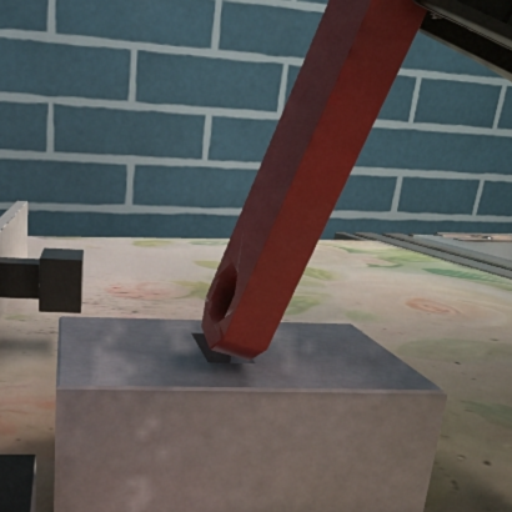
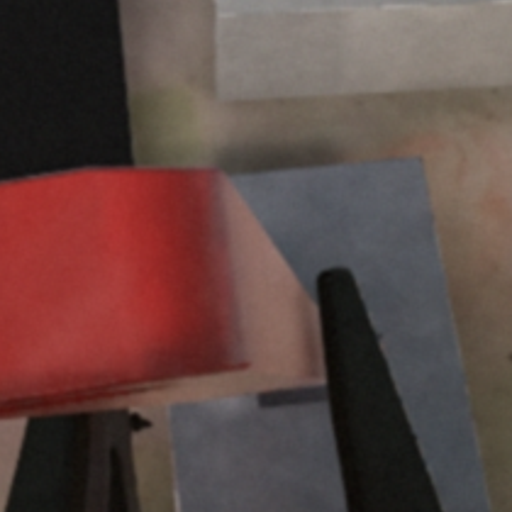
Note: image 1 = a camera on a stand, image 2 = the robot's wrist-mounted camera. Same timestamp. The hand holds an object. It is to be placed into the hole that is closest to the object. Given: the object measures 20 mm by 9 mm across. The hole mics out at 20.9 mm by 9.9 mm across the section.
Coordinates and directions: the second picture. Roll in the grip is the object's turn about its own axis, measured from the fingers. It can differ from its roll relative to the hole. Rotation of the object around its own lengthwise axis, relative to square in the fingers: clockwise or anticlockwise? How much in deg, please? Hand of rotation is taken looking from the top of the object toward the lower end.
Anticlockwise, 0.5°

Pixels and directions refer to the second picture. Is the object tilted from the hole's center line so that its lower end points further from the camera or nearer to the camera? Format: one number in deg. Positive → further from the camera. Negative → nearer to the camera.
17.4

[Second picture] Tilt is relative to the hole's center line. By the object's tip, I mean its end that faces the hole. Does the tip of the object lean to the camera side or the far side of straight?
It leans to the far side, by 17.4°.

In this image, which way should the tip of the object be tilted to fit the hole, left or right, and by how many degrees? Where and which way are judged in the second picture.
Left, 3.2 degrees

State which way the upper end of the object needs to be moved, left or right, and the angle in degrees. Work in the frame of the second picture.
Right, 3.2 degrees

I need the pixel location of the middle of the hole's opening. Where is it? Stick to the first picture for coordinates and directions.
(221, 347)

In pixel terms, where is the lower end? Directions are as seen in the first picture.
(225, 343)

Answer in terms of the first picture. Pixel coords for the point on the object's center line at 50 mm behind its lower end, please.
(334, 95)

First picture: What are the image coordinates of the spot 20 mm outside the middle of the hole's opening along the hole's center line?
(230, 254)

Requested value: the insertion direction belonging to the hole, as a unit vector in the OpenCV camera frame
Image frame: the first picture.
[-0.06, 0.95, 0.32]

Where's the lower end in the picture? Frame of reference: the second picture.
(267, 361)

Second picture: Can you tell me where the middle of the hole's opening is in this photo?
(321, 370)

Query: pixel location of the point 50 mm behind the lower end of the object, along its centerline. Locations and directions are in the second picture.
(236, 353)

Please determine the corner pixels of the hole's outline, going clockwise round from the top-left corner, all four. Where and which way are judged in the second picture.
(250, 346), (382, 332), (393, 393), (258, 408)

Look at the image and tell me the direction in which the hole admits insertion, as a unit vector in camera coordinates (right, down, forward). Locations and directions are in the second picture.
[-0.02, 0.44, 0.90]

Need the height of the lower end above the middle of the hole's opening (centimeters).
0.34 cm

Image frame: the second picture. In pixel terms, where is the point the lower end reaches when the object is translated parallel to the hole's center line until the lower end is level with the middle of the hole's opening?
(266, 367)

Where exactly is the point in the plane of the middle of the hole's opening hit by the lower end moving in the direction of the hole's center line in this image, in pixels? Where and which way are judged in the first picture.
(223, 359)
